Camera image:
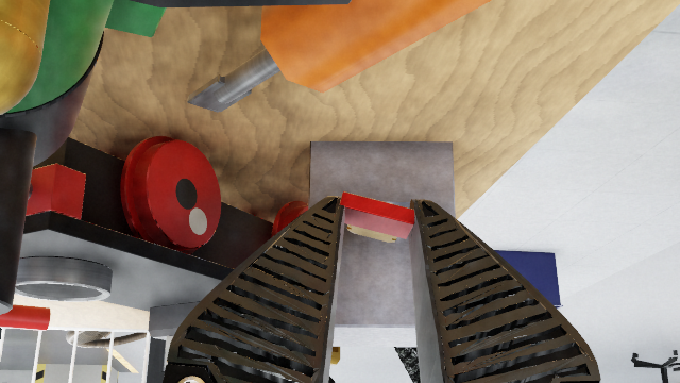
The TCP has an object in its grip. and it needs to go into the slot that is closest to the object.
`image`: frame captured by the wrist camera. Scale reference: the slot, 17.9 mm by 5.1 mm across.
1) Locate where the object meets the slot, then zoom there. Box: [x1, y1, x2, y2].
[300, 150, 470, 320]
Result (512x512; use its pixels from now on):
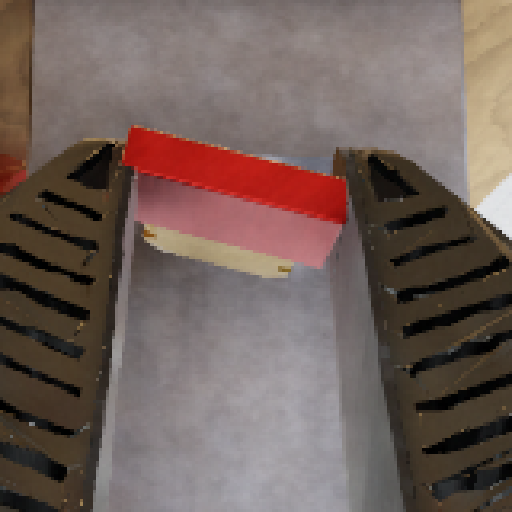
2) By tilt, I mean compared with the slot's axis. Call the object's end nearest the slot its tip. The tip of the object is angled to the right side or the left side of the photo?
It is angled to the left side.
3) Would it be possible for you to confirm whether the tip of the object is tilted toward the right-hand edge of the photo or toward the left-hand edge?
It is tilted toward the left-hand edge.
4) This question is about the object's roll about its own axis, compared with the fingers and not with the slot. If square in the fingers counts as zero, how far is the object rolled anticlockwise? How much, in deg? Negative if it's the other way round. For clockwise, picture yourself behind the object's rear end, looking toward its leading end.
-13
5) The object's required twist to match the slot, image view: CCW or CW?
CCW
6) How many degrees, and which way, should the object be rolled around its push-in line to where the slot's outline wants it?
14° counterclockwise.
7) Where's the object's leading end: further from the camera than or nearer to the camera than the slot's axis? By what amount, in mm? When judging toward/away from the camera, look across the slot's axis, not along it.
nearer, 8.8 mm
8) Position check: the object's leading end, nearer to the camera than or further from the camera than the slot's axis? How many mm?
nearer, 8.8 mm
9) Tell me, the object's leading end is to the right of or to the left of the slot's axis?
left
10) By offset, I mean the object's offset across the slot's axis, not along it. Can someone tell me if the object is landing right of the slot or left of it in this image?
It's landing left of it.
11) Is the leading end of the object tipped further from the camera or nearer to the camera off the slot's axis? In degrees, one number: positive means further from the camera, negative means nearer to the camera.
5
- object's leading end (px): [217, 250]
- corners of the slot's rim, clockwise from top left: [130, 154], [340, 155], [341, 213], [129, 212]
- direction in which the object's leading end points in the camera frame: [-0.01, 0.24, 0.97]
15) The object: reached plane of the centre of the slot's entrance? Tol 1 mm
no
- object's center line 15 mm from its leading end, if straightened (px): [221, 194]
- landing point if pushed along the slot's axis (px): [214, 282]
